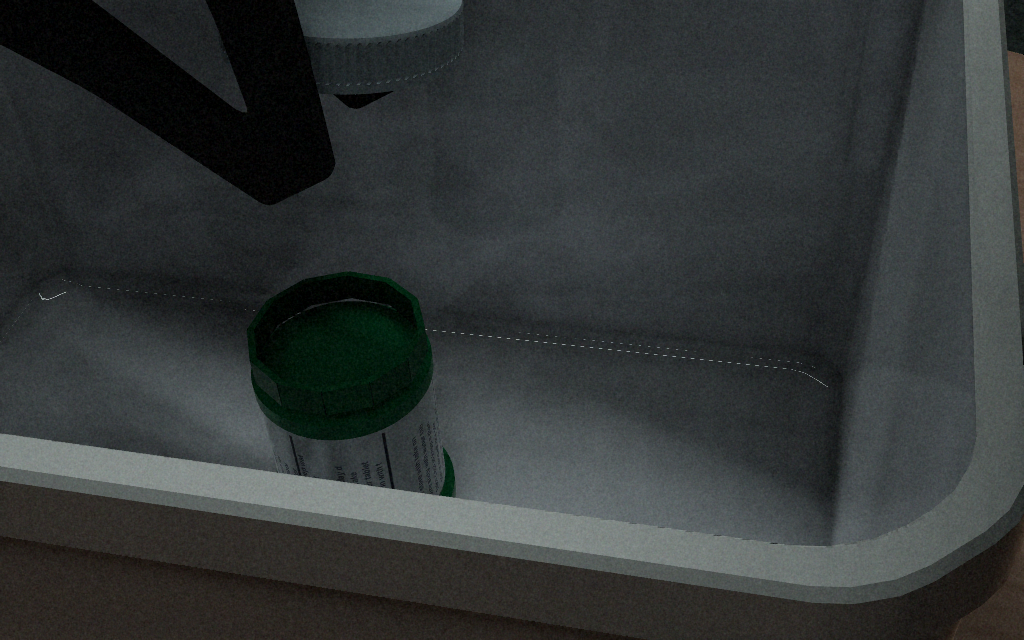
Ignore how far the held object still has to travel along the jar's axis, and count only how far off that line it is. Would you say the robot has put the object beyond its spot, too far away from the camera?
Yes
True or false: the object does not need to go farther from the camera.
True
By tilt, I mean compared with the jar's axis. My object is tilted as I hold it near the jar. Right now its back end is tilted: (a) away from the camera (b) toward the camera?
a
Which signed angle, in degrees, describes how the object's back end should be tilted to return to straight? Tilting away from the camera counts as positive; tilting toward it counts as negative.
-7.9°
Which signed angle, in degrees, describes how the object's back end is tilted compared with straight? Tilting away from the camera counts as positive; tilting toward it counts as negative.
+7.9°
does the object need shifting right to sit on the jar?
no
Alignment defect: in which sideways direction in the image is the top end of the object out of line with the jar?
Right
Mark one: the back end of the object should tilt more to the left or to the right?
left
